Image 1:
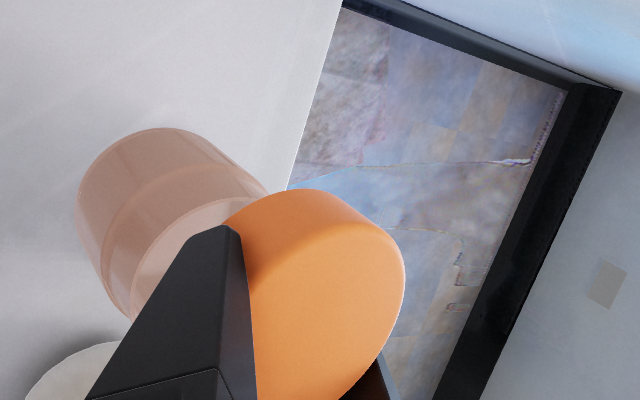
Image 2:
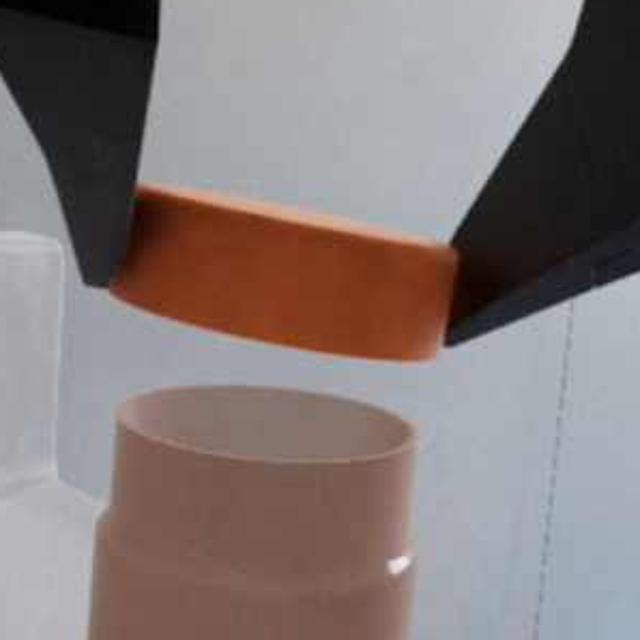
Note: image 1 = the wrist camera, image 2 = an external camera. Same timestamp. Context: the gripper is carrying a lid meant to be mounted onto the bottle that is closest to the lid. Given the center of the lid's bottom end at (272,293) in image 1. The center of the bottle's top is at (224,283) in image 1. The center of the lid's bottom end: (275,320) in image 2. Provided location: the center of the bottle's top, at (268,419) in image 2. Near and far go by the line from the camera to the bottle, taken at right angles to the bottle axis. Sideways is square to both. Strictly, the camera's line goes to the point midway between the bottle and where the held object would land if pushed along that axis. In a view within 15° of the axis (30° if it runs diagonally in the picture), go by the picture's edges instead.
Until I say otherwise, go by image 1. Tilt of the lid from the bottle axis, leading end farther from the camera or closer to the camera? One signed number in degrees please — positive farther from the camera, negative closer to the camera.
-6
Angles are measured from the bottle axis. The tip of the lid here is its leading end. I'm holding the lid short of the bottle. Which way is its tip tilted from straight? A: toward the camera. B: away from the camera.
A
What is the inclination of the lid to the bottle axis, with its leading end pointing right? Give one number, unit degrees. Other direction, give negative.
-2
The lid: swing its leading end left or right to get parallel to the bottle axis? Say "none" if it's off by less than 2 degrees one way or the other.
right
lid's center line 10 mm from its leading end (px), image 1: (296,316)
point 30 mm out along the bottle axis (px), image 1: (280,351)
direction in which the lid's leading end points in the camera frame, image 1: [-0.60, -0.43, 0.67]
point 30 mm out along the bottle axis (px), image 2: (285,236)
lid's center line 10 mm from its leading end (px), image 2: (287,261)
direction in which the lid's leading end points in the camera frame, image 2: [-0.20, 0.98, 0.06]
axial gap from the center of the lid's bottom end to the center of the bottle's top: 15.1 mm
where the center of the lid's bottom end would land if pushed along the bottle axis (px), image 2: (267,408)
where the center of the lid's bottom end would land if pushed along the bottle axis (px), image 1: (245,264)
